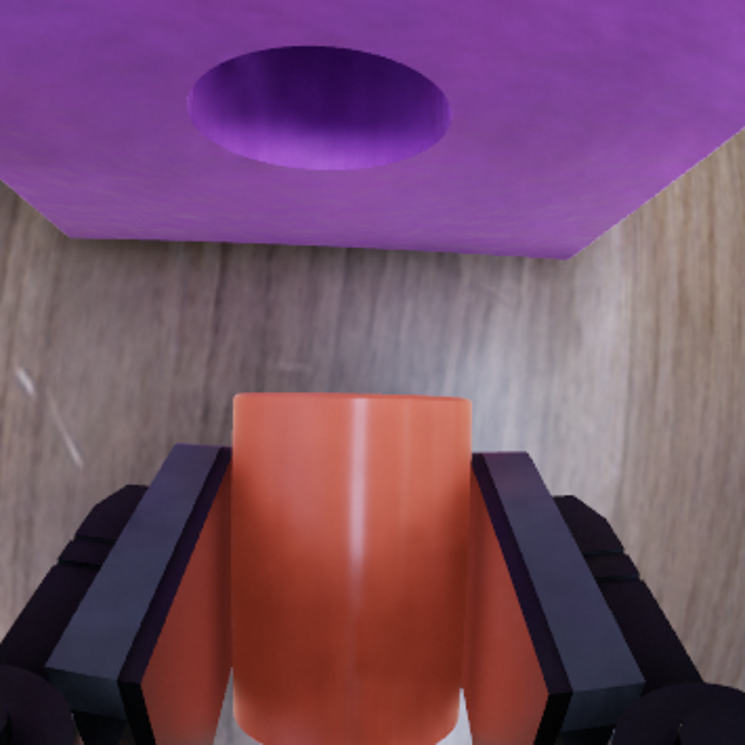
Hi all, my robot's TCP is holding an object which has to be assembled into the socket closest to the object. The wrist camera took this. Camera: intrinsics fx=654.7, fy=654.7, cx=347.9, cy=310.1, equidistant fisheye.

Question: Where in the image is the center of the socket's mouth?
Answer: (318, 118)

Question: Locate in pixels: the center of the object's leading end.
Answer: (352, 398)

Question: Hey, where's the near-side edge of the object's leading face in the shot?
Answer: (358, 393)

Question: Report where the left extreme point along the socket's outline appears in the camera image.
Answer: (189, 116)

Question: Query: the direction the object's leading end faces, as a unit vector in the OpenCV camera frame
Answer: [0.02, -0.99, 0.17]

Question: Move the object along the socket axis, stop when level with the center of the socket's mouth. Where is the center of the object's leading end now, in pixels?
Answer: (361, 131)

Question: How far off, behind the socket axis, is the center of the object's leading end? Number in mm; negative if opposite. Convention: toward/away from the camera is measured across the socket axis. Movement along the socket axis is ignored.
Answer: 2.7

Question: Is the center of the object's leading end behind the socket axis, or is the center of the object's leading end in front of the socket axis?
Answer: behind

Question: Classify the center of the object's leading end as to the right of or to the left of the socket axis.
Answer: right

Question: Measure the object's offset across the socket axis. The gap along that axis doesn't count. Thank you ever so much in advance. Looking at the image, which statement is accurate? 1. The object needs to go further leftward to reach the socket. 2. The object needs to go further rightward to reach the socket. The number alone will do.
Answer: 1

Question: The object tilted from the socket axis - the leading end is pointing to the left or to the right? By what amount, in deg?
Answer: 1° left

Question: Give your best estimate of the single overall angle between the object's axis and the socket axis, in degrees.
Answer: 1
